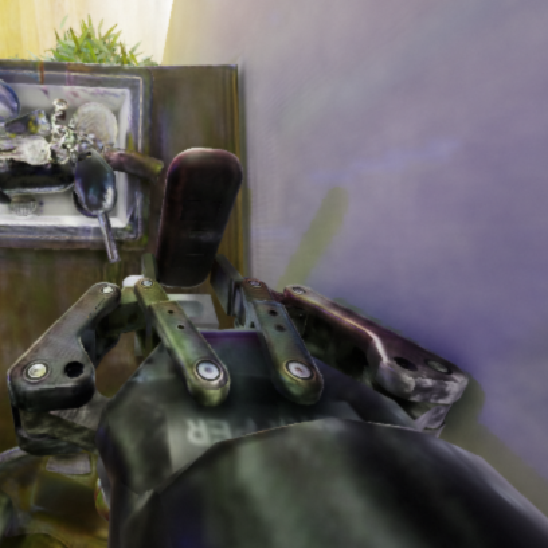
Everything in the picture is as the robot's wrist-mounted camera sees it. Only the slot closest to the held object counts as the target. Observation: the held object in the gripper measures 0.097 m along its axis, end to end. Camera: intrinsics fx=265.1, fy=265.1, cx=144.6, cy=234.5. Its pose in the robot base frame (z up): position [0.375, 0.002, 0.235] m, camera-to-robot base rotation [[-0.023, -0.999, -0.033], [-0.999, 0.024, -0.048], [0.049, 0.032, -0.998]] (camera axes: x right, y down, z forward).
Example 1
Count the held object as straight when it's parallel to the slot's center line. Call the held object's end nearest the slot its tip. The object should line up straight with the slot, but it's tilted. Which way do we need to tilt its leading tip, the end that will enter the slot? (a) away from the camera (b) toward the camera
b
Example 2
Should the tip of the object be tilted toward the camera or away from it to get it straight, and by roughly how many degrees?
Toward the camera, 8°
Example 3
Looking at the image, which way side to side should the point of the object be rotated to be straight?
Right
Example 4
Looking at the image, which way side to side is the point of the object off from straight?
Left
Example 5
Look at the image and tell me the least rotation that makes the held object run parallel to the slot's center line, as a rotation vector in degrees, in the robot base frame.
[0, 8, 0]
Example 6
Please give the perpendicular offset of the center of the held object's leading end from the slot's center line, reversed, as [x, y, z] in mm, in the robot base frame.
[-2.2, -1.7, 3.2]
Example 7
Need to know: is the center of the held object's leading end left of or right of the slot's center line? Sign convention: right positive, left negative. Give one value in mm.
-2.7
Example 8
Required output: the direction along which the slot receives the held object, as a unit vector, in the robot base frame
[-0.84, 0.05, -0.55]
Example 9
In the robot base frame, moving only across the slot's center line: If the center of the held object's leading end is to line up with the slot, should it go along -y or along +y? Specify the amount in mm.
-y, 1.7 mm
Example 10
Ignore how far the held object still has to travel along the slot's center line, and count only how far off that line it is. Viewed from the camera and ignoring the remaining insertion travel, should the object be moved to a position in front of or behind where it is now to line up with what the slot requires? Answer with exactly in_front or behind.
in_front
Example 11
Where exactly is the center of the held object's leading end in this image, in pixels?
(178, 283)
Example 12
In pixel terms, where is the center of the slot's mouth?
(178, 307)
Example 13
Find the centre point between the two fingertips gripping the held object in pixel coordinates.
(182, 267)
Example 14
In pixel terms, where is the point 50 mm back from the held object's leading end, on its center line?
(191, 229)
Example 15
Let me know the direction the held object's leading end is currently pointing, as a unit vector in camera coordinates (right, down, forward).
[-0.06, 0.73, 0.68]
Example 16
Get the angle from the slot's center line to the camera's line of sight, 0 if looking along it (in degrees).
41 degrees
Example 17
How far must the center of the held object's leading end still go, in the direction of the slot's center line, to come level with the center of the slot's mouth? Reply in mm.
21.0 mm
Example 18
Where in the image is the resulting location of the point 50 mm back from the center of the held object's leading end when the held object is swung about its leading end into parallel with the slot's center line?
(189, 222)
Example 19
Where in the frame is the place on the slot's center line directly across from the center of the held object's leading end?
(182, 287)
